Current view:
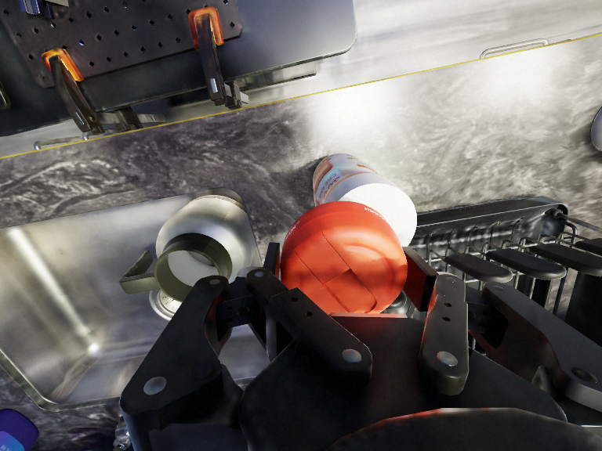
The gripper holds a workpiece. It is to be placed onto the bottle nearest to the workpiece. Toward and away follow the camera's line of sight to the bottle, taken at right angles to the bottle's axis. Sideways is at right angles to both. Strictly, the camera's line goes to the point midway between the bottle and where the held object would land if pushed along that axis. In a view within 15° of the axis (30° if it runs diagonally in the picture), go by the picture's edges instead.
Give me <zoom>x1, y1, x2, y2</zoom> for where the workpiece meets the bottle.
<zoom>190, 90, 460, 360</zoom>
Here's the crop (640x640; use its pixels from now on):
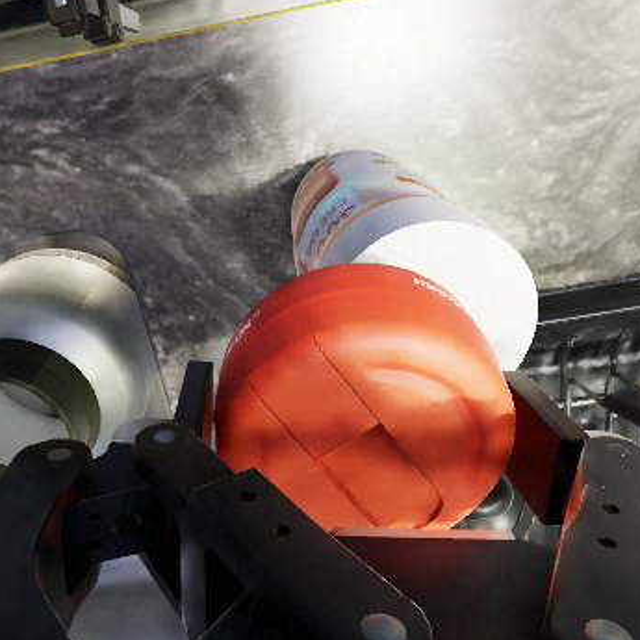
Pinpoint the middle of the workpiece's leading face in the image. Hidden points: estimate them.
(349, 383)
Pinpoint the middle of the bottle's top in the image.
(428, 329)
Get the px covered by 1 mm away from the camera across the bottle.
2.9
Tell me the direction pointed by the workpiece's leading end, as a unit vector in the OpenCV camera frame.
[-0.01, -0.49, 0.87]
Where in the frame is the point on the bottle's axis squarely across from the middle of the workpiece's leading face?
(446, 357)
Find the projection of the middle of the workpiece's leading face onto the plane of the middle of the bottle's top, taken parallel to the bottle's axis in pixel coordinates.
(339, 353)
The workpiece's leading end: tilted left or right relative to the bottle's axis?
Right
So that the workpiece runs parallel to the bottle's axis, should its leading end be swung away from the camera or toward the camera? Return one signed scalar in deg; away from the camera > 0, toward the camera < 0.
6
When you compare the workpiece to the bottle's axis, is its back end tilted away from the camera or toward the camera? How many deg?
6° away
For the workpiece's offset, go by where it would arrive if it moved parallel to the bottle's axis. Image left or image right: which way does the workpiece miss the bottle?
Image left
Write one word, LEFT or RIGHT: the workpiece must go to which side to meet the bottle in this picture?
RIGHT
